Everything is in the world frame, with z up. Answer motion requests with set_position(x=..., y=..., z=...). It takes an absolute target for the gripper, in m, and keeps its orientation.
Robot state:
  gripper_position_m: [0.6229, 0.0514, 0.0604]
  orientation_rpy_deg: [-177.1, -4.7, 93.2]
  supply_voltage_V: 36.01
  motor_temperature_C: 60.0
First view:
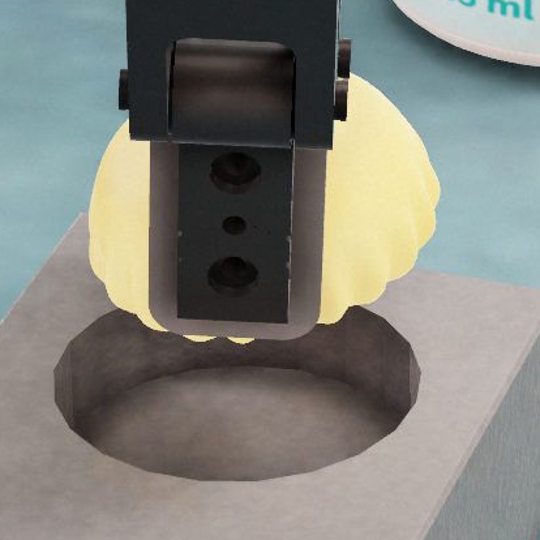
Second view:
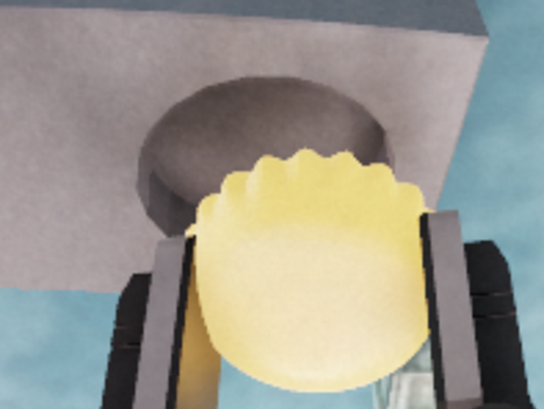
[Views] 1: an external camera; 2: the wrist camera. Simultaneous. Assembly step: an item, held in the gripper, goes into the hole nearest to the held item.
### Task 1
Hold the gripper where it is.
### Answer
set_position(x=0.6229, y=0.0514, z=0.0604)
